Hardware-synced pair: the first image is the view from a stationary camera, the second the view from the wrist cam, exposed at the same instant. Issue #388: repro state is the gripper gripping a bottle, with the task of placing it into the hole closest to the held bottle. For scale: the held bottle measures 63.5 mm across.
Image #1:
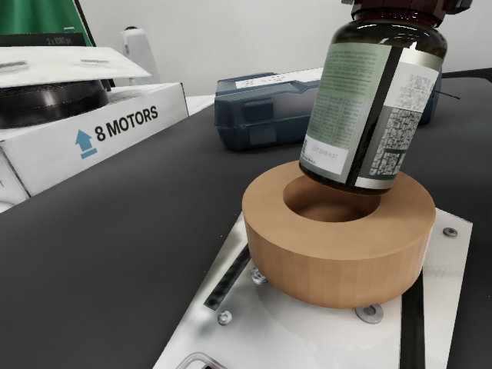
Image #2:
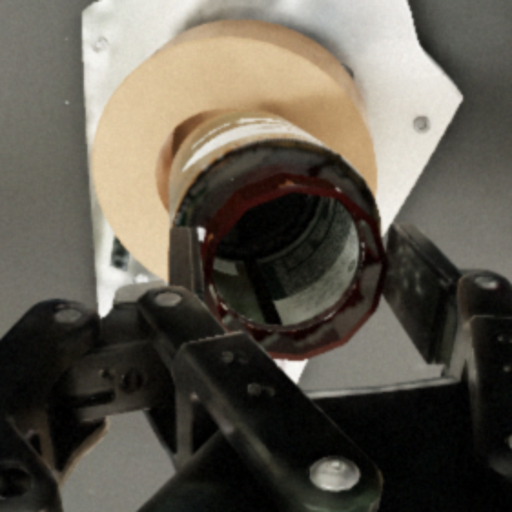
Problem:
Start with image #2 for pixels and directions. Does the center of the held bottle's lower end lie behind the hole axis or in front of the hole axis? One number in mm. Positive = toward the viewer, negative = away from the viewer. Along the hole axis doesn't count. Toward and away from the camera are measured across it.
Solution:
6.4
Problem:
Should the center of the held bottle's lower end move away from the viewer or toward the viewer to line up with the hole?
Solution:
Away
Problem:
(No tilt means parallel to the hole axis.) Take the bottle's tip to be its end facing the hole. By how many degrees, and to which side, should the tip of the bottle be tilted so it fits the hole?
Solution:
10° to the right
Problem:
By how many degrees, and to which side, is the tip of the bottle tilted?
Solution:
10° to the left
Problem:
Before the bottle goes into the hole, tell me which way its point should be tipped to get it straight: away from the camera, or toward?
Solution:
Toward
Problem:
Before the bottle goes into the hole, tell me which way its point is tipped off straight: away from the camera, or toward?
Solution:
Away
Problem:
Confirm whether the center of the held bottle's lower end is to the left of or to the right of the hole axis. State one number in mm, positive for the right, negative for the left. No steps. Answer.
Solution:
6.1
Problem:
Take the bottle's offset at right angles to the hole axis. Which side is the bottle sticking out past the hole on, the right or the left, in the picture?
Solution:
right
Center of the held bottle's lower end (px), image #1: (340, 178)
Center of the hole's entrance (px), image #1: (329, 193)
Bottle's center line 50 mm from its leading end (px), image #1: (364, 107)
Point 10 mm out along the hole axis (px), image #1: (329, 181)
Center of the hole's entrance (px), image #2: (229, 181)
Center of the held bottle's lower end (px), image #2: (244, 183)
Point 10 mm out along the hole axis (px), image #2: (226, 191)
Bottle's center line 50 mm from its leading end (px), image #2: (261, 213)
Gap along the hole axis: 9.9 mm
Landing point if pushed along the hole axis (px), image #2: (247, 173)
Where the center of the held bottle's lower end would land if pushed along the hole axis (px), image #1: (340, 190)
